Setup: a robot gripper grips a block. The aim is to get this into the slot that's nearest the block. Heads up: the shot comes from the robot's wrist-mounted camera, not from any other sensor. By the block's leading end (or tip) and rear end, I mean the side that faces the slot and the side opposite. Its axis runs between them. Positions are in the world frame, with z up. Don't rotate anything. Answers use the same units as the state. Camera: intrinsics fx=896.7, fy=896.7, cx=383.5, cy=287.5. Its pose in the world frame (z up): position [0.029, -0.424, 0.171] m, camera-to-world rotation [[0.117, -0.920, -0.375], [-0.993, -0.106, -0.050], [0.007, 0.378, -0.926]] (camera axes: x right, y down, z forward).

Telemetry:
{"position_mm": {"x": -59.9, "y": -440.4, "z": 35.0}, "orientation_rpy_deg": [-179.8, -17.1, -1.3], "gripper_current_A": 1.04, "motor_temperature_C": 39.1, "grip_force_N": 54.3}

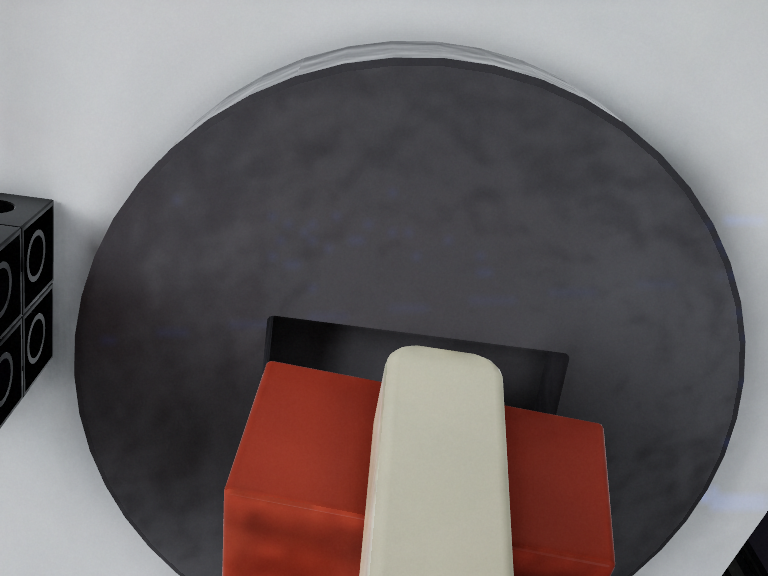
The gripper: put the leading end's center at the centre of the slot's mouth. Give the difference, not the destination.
{"x": -1.8, "y": 1.6, "z": -19.5}
